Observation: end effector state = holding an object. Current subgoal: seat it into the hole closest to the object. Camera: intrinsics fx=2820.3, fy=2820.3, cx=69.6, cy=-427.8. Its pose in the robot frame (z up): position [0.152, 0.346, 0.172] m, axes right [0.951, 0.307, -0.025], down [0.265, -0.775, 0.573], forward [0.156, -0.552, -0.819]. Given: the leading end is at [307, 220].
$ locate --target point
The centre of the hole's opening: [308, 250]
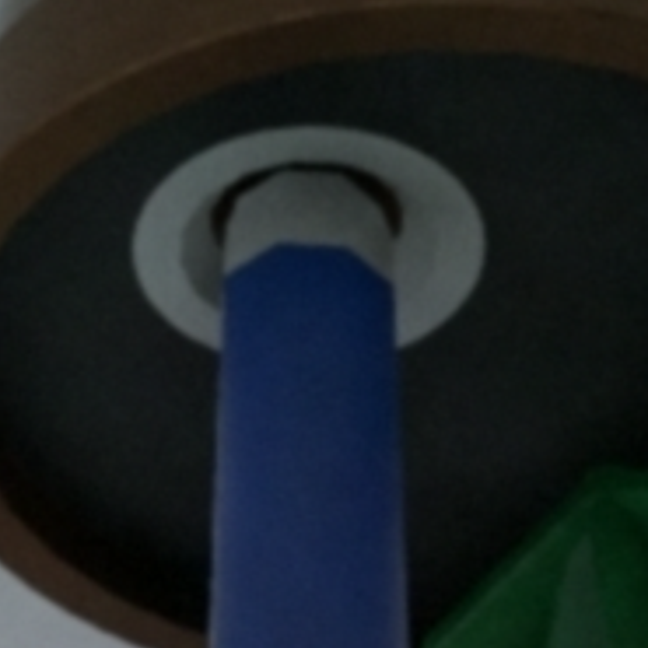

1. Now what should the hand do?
Swing the object's back end 2 deg right and 3 deg away from the camera, pivoting on its leading end. Move the object 4.4 mm away from the camera. Then slide it straight in.

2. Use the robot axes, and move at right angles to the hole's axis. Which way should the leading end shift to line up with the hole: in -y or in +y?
-y

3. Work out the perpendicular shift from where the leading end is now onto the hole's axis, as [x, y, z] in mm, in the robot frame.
[1.6, -4.0, 0.0]

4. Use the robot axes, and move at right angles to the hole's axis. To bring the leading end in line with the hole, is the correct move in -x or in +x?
+x

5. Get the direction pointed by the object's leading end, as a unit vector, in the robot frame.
[0.06, -0.04, -1.00]
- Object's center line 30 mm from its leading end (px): [307, 631]
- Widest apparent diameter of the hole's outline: 240 px
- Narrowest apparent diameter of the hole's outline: 163 px
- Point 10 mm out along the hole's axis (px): [315, 379]
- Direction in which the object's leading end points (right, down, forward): [0.07, -0.53, 0.85]
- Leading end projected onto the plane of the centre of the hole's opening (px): [306, 202]
